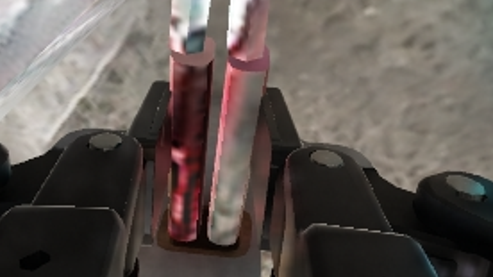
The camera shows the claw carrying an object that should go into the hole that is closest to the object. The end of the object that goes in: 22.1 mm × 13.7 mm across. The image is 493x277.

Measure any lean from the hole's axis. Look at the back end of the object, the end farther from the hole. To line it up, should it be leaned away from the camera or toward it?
Away
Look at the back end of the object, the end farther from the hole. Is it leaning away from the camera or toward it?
Toward it
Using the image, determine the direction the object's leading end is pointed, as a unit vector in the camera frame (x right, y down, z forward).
[-0.08, 0.85, 0.53]
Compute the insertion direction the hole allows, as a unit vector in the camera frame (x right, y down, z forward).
[-0.02, 0.89, 0.45]
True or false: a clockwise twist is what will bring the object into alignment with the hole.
True
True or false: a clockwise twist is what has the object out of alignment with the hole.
False
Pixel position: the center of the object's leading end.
(204, 223)
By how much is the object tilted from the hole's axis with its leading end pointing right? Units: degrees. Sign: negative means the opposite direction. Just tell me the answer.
-3
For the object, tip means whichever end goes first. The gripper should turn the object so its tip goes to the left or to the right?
So the tip goes to the right.
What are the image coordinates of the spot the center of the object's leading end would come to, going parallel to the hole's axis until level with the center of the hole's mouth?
(204, 228)
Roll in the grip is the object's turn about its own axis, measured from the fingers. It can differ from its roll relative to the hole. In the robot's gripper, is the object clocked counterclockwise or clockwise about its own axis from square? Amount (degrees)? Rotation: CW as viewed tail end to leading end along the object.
0°
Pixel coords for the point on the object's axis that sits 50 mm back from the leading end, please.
(217, 97)
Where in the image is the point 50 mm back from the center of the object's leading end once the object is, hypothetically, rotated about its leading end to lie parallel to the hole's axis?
(206, 86)
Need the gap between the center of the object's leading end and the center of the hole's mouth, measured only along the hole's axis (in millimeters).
1.9 mm
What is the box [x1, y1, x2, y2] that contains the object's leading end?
[169, 203, 238, 245]
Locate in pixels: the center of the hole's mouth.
(205, 228)
